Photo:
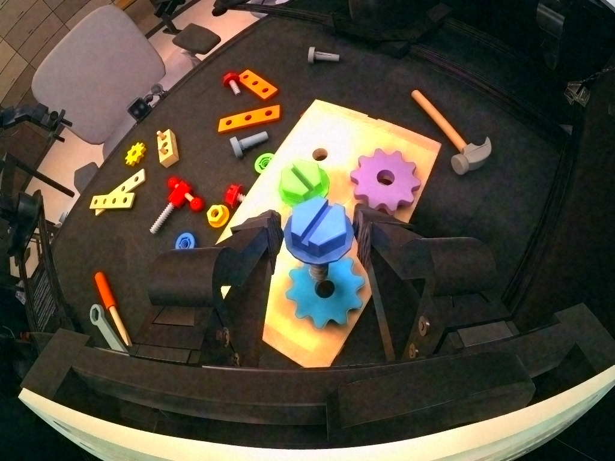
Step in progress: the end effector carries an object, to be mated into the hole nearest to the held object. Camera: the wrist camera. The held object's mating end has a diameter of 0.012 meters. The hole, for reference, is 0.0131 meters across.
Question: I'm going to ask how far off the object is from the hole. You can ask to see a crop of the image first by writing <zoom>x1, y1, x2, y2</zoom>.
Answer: <zoom>270, 220, 370, 320</zoom>
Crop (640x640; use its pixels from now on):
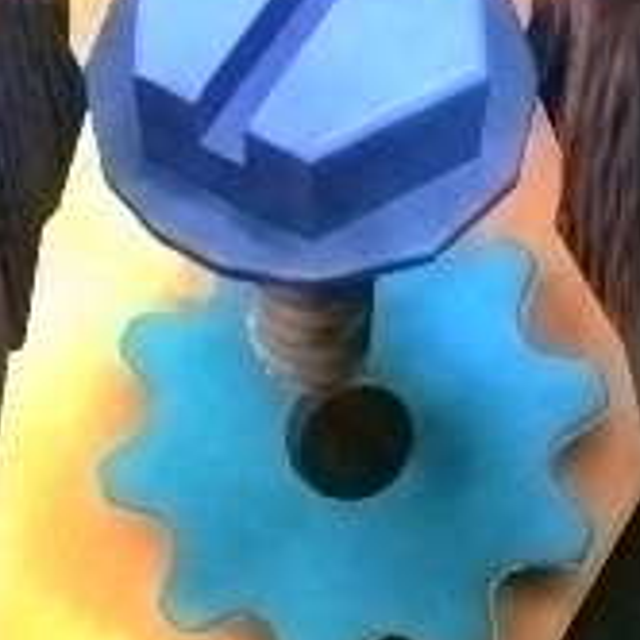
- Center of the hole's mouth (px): [349, 436]
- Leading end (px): [314, 347]
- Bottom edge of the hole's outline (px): [350, 500]
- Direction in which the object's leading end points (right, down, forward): [0.03, 0.55, 0.83]
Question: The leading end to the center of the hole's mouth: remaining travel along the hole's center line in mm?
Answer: Unclear when looking along the axis: about 0 to 15 mm. A side view would settle it.
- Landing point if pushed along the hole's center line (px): [331, 364]
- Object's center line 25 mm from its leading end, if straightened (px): [268, 302]
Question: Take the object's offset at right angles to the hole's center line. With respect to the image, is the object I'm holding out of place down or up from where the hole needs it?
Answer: up
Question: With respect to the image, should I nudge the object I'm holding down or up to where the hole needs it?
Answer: down
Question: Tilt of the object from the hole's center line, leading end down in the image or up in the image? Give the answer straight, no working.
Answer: Down
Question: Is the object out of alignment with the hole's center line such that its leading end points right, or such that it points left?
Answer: Left
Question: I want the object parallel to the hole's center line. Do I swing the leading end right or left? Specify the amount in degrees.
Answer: 9 degrees right
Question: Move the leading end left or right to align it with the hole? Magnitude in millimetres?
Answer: 2 mm right
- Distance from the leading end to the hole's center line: 8 mm
